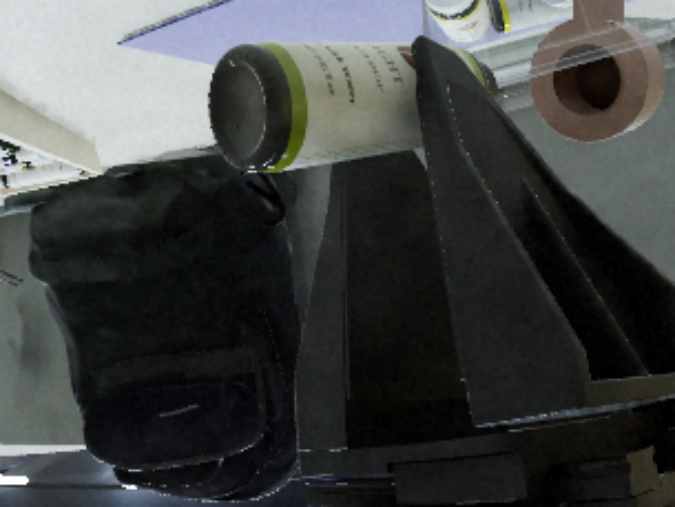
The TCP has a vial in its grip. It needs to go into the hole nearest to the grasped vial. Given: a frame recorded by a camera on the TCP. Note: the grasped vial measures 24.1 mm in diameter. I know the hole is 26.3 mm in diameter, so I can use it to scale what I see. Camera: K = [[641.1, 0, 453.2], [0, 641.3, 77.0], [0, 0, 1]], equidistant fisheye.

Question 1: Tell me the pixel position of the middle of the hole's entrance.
(586, 79)

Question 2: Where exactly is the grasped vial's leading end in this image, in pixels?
(471, 91)

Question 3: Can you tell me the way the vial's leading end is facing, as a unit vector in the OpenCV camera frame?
[0.61, -0.03, 0.79]

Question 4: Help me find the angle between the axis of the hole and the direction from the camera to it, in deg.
18°

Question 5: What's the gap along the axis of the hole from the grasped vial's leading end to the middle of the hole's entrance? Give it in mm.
Hard to tell from this far: roughly 72 to 97 mm. A closer look would help.

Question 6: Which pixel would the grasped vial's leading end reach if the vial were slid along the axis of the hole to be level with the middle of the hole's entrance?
(574, 82)

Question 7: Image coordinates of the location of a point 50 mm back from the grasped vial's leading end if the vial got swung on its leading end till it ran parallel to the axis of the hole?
(345, 101)

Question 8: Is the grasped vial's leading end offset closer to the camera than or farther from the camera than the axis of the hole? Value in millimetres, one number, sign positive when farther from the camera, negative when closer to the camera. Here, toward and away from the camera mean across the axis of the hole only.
5

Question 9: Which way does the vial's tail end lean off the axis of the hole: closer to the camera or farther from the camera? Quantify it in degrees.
farther, 7°

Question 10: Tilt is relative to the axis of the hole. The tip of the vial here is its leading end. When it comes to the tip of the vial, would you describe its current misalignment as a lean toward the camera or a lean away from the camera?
Toward
